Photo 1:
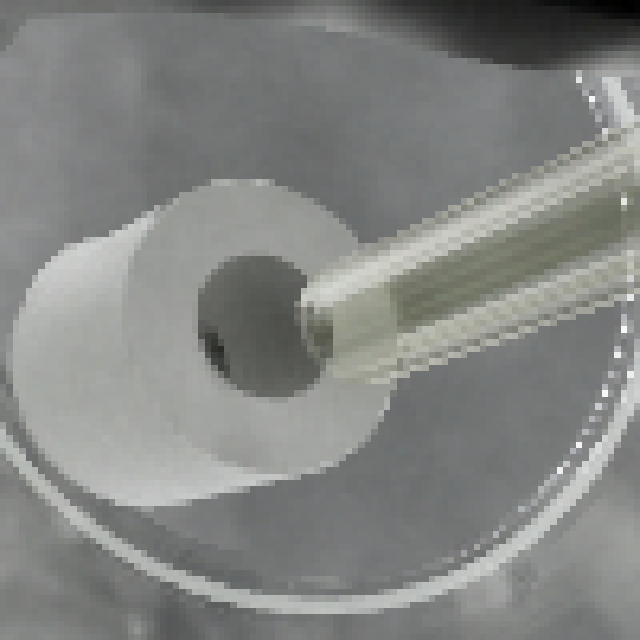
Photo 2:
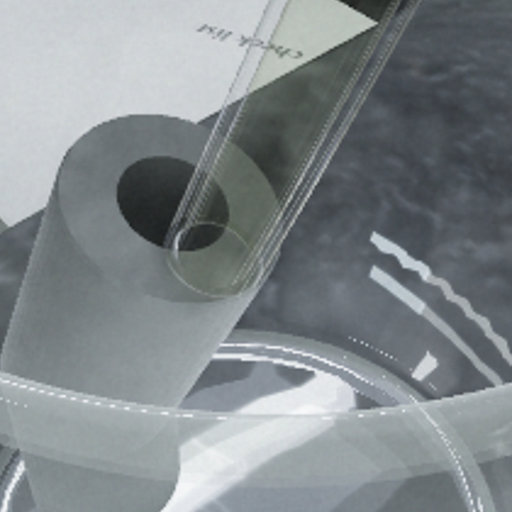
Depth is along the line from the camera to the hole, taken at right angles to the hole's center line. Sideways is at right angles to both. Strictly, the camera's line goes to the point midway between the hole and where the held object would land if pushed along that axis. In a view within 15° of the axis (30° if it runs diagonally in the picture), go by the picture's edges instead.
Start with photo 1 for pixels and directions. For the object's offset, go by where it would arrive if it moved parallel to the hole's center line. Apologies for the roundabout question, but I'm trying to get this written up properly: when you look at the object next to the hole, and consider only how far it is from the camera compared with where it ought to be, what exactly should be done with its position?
Move it closer to the camera
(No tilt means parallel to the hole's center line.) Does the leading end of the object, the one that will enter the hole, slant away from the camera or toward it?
away
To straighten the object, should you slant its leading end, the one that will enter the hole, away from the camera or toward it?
toward
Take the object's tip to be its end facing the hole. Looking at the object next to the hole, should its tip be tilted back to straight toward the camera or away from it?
Its tip should be tilted back toward the camera.
